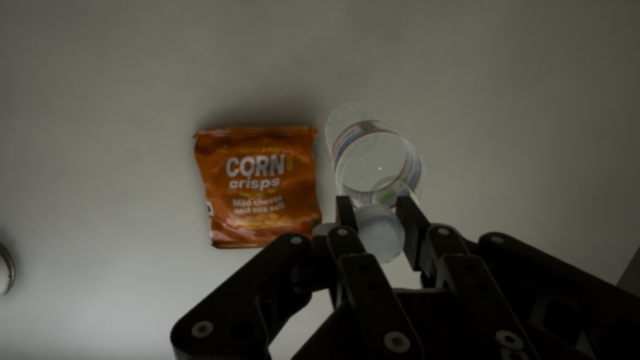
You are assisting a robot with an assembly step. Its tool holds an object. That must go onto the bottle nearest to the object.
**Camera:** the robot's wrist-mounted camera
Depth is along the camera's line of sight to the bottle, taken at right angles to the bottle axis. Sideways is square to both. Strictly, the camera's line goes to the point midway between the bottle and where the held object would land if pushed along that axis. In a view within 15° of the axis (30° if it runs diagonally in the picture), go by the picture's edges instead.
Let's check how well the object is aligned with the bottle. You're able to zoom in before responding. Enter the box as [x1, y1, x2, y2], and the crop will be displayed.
[290, 140, 470, 320]
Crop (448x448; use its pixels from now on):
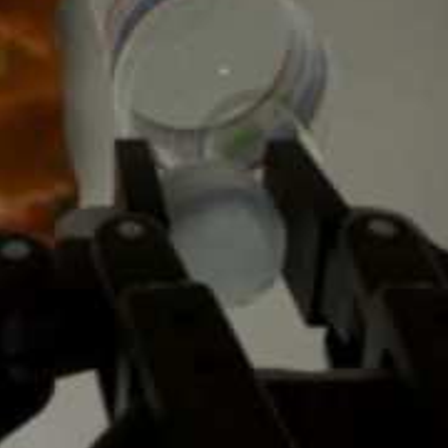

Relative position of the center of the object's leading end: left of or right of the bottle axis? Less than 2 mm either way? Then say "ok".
Left

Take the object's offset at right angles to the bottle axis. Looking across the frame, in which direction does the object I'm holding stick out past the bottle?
To the left.

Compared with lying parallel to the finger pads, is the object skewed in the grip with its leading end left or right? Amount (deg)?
Left, 1.2 deg

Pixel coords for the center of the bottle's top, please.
(255, 145)

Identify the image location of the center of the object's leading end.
(204, 220)

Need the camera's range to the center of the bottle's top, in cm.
20.6 cm

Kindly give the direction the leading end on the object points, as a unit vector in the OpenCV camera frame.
[-0.05, -0.29, 0.95]

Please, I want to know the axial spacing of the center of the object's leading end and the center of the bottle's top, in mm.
34.7 mm

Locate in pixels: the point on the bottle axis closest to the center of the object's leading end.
(297, 217)

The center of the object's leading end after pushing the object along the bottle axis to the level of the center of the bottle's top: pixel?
(176, 148)

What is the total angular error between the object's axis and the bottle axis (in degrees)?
5.4 deg
